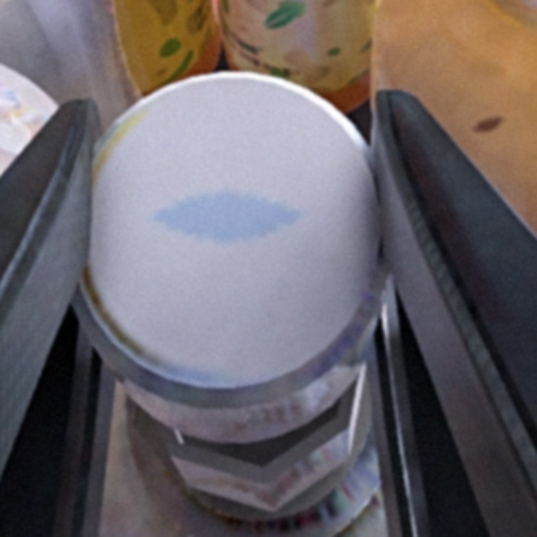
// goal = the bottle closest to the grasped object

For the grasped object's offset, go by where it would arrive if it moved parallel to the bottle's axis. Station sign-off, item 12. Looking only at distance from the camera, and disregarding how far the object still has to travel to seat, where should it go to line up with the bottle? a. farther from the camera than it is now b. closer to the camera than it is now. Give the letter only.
b
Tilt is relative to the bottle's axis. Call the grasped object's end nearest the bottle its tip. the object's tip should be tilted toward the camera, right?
yes
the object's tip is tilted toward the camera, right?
no
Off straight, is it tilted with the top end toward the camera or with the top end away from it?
Top toward
